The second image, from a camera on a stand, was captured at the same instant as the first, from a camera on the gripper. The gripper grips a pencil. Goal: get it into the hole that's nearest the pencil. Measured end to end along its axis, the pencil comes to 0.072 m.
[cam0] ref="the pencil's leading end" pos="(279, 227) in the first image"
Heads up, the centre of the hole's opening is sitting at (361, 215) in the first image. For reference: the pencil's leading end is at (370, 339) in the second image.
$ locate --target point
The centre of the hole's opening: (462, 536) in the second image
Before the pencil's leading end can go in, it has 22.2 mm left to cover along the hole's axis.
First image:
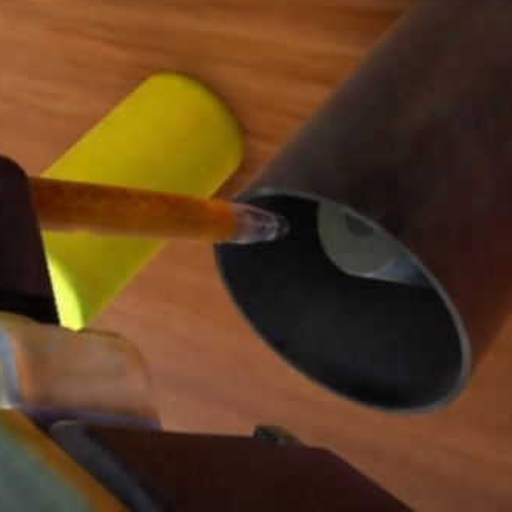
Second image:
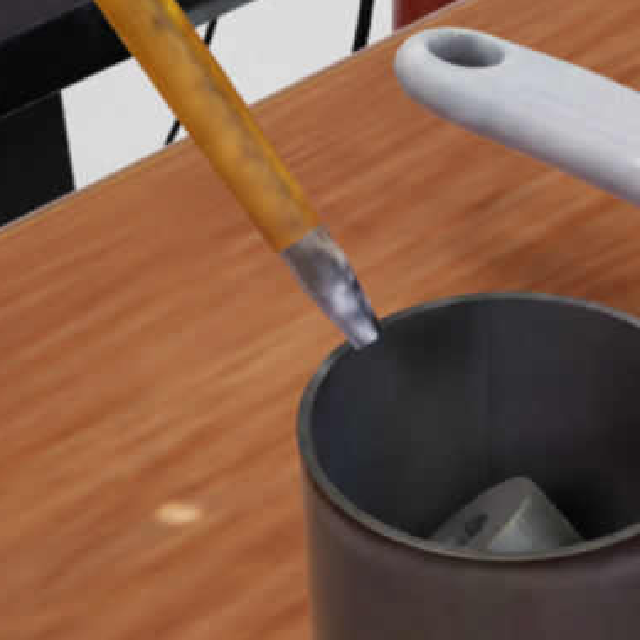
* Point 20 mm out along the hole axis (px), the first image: (271, 197)
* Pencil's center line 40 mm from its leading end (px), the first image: (69, 207)
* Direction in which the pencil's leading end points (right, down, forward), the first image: [0.77, 0.15, 0.62]
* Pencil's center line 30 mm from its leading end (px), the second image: (200, 95)
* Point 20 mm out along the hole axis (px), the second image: (337, 395)
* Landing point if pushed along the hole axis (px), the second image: (508, 497)
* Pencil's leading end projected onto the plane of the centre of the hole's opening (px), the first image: (382, 246)
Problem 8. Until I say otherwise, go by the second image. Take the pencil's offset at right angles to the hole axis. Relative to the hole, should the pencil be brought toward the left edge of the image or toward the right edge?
It should be brought toward the left edge.
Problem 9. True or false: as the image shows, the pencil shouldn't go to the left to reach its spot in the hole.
False
